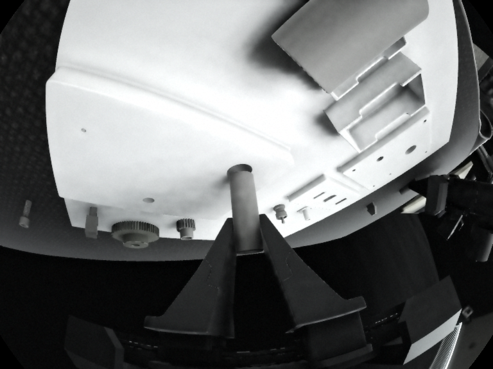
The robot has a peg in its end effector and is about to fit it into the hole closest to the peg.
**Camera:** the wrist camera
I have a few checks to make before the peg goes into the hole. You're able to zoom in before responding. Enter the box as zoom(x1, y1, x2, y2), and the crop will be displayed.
zoom(180, 140, 310, 270)
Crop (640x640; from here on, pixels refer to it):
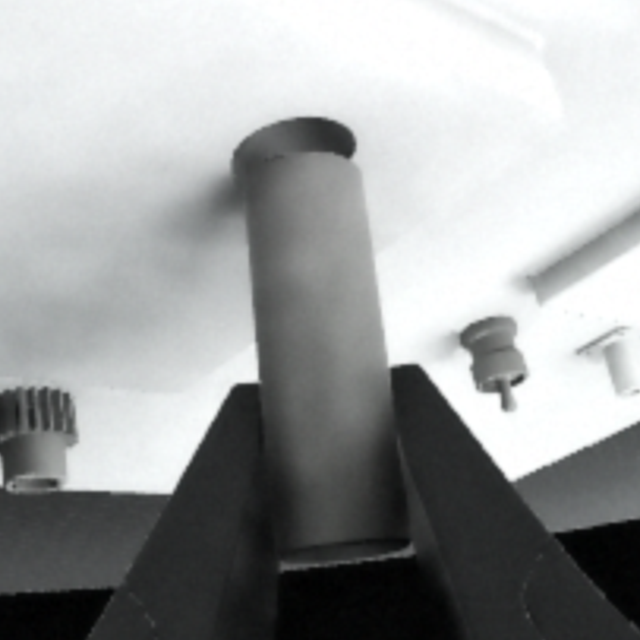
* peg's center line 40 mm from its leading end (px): (335, 477)
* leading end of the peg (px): (302, 179)
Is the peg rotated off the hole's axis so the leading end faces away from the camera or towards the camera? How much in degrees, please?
towards, 2.7°
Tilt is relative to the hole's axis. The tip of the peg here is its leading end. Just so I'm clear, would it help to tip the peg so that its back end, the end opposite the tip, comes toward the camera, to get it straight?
Yes
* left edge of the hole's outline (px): (232, 169)
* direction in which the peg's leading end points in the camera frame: [-0.11, -0.89, 0.44]
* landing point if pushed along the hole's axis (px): (298, 161)
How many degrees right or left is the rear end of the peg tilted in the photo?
5.5° left.
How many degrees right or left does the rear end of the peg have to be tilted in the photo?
5.5° right.
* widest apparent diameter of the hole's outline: 125 px
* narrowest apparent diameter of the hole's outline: 68 px
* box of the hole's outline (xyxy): [232, 117, 355, 190]
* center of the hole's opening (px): (293, 155)
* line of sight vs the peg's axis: 61.6°
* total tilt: 6.1°
